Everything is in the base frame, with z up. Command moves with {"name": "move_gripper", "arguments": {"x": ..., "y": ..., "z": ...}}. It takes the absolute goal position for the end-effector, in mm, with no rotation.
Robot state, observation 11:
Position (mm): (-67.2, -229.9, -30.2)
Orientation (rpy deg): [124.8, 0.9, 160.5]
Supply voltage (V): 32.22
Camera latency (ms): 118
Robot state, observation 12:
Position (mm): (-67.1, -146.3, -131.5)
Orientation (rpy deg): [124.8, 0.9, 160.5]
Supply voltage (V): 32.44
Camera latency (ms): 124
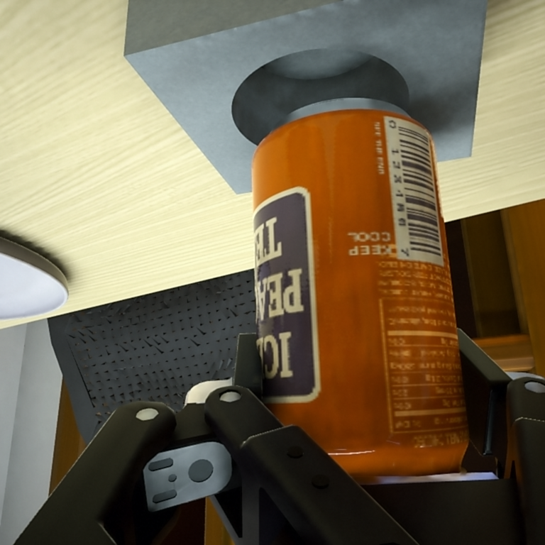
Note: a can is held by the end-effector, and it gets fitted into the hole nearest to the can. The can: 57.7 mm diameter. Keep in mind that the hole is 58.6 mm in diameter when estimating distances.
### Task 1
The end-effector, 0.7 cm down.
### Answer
{"name": "move_gripper", "arguments": {"x": -67.1, "y": -146.3, "z": -138.5}}
